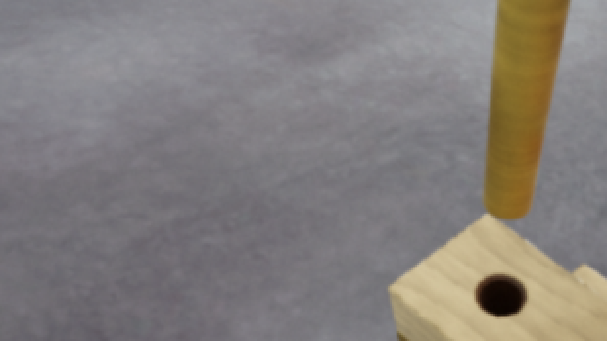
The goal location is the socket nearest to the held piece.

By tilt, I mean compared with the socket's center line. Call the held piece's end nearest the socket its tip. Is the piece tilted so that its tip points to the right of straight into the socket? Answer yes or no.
no
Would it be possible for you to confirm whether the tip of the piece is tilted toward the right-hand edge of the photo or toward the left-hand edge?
It is tilted toward the left-hand edge.
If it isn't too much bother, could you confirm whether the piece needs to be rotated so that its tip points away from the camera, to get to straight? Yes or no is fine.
No
